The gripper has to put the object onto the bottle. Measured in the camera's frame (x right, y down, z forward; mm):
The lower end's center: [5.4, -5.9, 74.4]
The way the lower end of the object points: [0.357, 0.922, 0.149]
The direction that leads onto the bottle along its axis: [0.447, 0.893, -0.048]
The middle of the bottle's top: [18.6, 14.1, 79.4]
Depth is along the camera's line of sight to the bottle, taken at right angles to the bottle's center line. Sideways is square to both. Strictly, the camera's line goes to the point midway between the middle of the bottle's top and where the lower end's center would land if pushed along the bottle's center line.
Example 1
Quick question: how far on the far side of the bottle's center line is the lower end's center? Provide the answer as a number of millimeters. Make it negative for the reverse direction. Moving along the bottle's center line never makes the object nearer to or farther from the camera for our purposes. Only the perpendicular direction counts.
-6.4

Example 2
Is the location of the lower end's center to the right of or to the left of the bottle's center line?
Left

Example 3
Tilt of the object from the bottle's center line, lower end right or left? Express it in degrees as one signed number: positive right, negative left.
-7

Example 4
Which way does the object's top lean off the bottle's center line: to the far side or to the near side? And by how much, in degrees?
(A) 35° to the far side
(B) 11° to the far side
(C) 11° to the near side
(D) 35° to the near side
C
